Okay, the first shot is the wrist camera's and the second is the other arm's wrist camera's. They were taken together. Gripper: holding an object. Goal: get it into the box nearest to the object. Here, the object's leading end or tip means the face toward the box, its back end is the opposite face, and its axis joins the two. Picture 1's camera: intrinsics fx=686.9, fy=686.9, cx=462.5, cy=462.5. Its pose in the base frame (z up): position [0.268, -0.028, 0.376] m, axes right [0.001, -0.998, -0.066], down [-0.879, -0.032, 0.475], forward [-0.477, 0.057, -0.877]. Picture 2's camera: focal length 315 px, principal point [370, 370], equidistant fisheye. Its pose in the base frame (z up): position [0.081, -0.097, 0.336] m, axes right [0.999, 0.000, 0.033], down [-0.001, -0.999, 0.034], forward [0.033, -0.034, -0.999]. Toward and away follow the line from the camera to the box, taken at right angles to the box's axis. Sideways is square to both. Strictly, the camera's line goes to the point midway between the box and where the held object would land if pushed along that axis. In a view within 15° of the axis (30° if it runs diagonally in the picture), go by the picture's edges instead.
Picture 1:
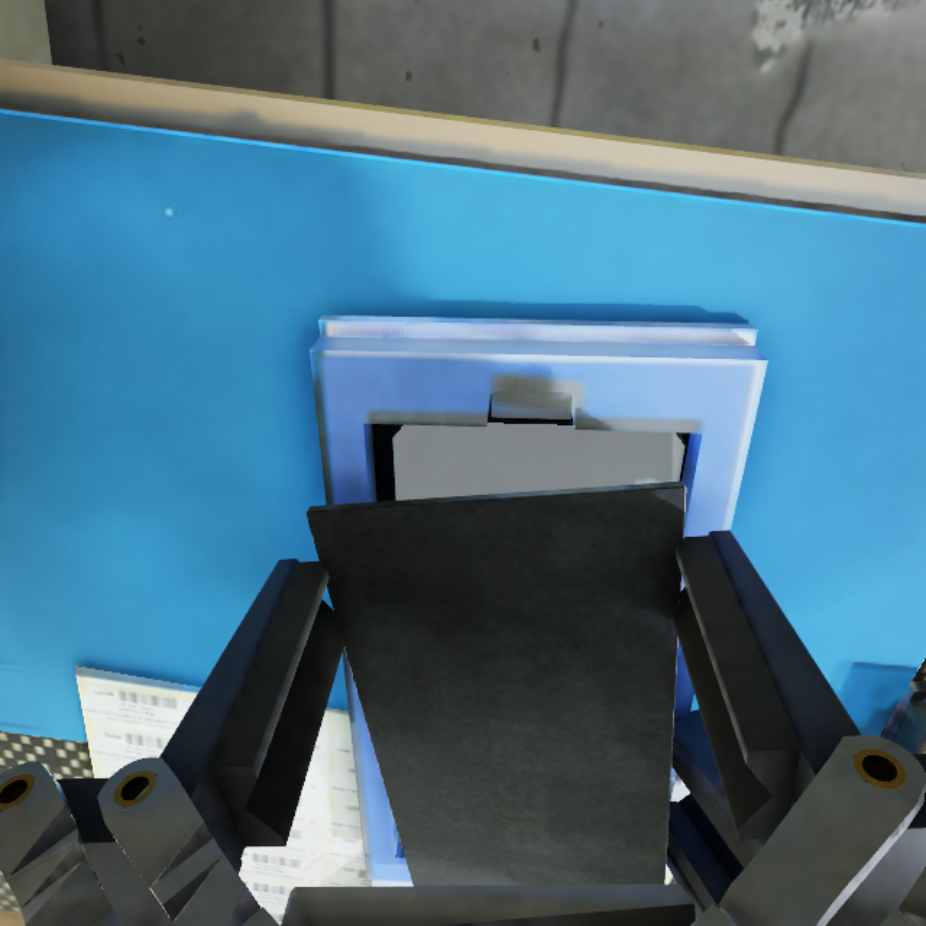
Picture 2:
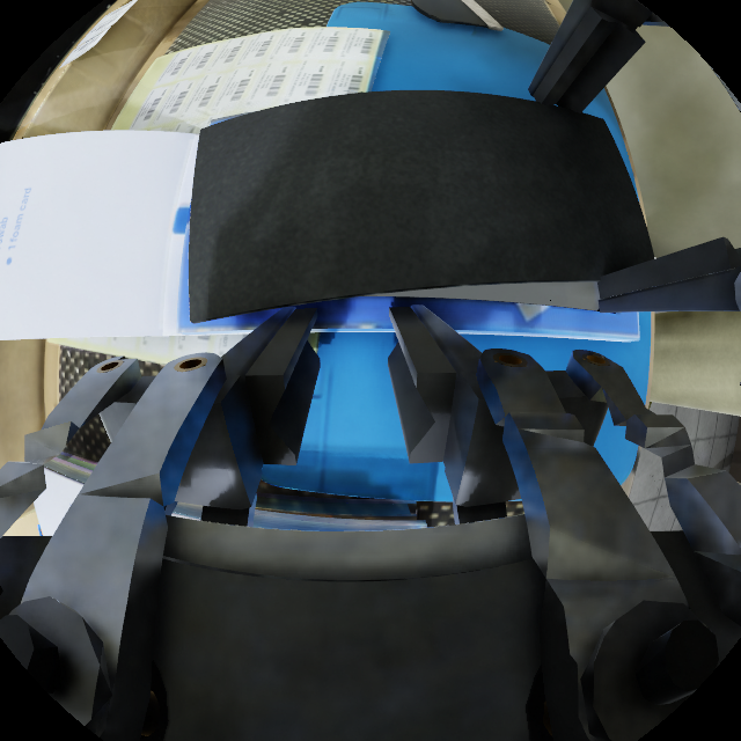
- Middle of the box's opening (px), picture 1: [516, 684]
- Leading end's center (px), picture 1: [521, 757]
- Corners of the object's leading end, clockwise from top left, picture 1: [306, 506], [684, 481], [661, 921], [425, 920]
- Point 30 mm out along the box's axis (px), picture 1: [517, 771]
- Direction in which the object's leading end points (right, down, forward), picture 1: [0.06, -0.51, 0.86]
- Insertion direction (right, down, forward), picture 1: [0.07, -0.48, 0.88]
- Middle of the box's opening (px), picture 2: [442, 199]
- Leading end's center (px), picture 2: [446, 171]
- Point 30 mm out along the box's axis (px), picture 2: [464, 156]
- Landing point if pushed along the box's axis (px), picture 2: [432, 201]
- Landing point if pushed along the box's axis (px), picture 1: [520, 694]
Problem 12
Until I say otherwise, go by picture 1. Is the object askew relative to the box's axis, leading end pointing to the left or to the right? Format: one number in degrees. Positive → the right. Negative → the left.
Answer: 0
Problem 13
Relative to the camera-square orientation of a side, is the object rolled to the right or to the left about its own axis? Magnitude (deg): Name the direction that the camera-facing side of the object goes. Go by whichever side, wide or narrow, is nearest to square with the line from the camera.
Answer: 4° left
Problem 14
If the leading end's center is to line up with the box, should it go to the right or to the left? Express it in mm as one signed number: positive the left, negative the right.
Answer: 1.1
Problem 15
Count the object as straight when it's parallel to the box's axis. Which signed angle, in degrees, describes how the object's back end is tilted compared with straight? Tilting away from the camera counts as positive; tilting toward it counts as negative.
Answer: +3°
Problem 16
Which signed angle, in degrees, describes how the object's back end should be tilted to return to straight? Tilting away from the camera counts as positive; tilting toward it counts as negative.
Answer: -3°
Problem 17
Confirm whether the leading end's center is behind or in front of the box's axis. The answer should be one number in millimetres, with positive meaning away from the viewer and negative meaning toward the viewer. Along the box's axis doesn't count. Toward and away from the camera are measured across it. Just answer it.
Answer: 4.2
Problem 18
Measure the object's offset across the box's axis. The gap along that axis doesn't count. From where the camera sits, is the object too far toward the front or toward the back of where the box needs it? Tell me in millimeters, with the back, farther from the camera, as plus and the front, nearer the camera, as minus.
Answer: +4.2 mm
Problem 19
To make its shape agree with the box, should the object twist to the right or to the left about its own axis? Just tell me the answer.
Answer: Right
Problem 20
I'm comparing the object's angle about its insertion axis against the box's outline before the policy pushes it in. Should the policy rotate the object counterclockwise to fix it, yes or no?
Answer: No.
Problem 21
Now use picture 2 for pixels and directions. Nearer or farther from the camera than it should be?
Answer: nearer
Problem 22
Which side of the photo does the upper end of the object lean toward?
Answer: The left.
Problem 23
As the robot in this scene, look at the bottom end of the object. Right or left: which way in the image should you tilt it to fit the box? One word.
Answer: left
